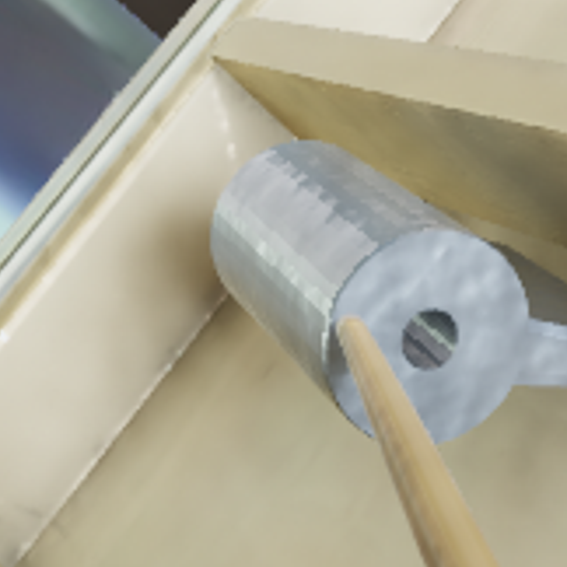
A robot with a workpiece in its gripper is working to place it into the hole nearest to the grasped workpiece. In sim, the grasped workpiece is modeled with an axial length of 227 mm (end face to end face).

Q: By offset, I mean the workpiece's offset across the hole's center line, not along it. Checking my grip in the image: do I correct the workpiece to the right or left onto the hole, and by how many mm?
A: Right, 10.1 mm
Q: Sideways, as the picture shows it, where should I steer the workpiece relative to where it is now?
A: Further right
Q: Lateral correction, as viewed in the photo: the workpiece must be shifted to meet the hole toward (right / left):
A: Right
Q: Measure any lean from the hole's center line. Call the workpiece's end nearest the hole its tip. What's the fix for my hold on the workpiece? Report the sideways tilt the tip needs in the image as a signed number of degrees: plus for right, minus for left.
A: -9°
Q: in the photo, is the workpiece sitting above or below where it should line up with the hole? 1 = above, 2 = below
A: 1
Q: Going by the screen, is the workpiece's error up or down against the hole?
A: The error is up on the screen.
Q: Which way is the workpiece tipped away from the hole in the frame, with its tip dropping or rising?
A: rising
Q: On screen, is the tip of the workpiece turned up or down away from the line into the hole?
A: up
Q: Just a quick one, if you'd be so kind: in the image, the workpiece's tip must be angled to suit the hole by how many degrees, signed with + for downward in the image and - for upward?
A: +5°
